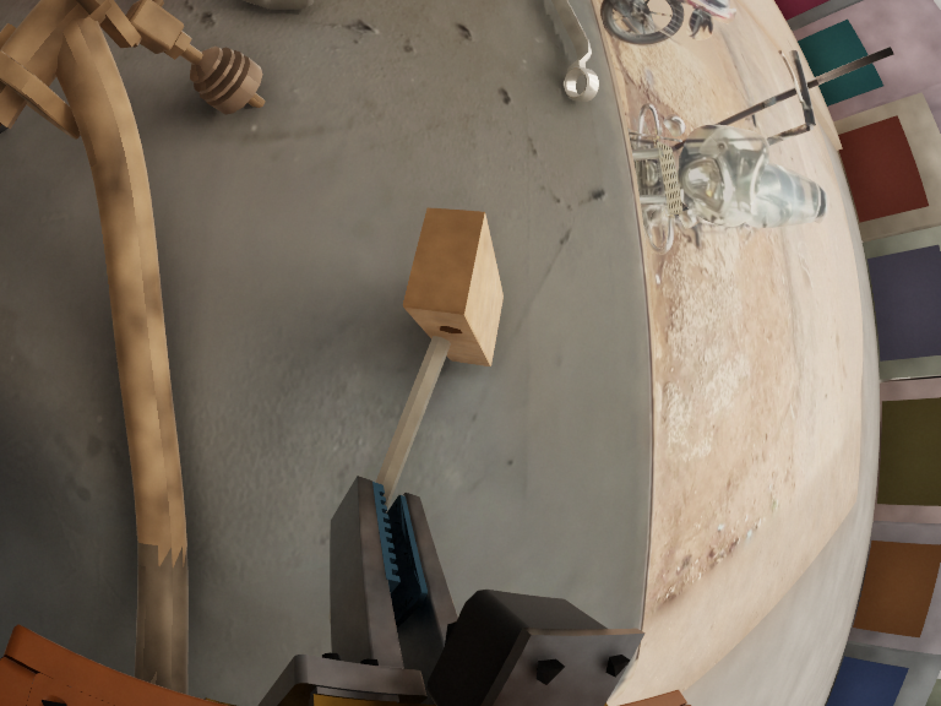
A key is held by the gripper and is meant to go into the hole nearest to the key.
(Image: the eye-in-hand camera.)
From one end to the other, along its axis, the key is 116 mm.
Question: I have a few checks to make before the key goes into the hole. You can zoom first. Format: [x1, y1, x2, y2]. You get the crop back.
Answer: [360, 290, 490, 420]
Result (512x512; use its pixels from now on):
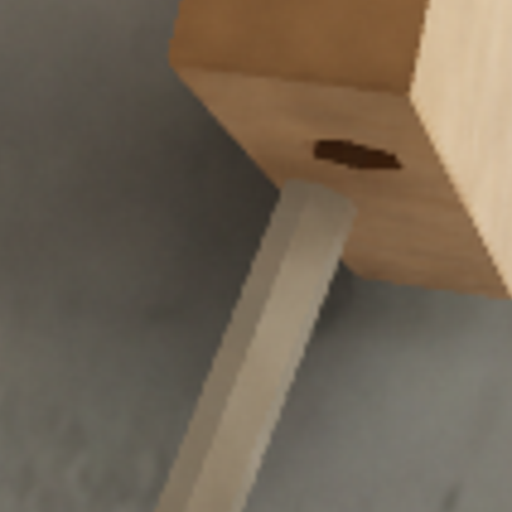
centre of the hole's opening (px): (352, 155)
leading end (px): (322, 195)
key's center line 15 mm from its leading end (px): (262, 349)
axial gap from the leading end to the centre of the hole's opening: 1.9 mm
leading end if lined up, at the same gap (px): (348, 176)
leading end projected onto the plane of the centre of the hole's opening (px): (326, 175)
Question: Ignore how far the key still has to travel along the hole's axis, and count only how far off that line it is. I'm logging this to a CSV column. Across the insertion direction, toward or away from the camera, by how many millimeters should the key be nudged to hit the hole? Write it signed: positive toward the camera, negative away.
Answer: 9.0
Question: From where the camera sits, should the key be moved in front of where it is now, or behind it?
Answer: in front
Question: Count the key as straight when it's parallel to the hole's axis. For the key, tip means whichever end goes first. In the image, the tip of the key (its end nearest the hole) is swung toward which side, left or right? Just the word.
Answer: right
